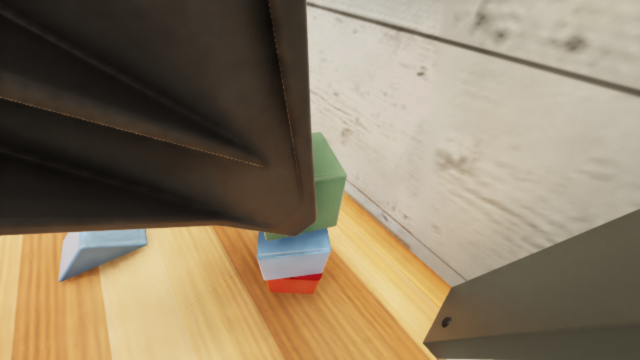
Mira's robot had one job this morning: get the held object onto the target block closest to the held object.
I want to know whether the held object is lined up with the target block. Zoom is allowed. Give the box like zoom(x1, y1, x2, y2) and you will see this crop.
zoom(230, 140, 390, 300)
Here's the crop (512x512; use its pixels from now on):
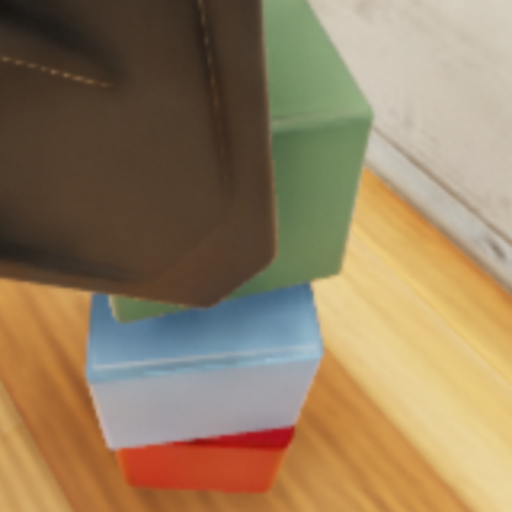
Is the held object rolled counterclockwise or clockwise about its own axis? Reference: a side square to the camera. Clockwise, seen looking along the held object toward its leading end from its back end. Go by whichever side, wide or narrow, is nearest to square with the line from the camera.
counterclockwise
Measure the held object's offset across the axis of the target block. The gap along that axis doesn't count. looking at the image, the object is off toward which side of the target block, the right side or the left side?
the right side
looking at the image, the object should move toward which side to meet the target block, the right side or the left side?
the left side
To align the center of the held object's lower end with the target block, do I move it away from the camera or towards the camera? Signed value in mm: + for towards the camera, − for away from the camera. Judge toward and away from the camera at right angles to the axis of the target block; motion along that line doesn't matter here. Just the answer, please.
6
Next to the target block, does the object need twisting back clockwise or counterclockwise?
clockwise
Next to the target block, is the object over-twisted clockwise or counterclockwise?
counterclockwise
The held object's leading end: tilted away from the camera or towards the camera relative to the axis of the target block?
towards
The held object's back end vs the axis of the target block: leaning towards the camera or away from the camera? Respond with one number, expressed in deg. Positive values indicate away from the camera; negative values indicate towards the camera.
4
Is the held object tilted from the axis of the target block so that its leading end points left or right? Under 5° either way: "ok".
ok
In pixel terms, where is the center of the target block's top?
[202, 260]
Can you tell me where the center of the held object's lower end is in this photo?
[212, 214]
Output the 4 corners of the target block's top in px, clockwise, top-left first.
[97, 179], [292, 172], [327, 355], [81, 379]
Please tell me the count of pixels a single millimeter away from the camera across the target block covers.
6.4
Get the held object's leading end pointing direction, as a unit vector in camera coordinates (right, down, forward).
[-0.06, 0.74, 0.67]
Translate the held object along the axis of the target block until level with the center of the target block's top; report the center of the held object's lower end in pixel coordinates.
[212, 221]
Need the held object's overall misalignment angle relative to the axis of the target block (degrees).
6°
